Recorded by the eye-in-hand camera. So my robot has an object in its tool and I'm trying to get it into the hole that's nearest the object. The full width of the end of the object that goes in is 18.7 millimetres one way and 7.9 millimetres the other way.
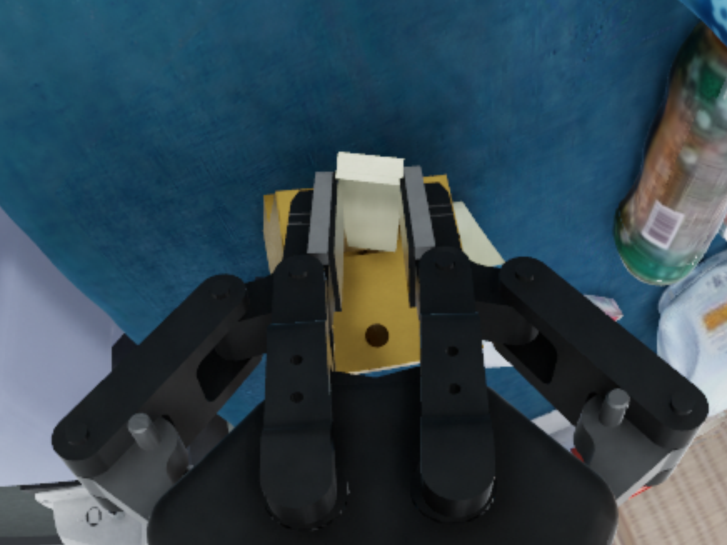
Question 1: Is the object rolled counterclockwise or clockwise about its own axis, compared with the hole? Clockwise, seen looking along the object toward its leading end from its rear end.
clockwise
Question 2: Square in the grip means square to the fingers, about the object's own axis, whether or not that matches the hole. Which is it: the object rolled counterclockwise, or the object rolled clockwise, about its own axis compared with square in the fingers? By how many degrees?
clockwise, 10.3 deg
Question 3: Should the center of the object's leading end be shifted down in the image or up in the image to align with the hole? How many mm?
down, 0.2 mm
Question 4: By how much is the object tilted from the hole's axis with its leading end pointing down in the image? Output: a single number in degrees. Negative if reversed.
+0.4
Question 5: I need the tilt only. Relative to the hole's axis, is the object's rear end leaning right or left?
left
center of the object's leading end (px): [373, 239]
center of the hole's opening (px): [361, 243]
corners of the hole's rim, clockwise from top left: [334, 235], [383, 229], [387, 251], [338, 257]
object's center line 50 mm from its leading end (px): [371, 198]
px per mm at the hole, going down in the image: 2.4
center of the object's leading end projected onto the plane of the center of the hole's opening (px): [370, 243]
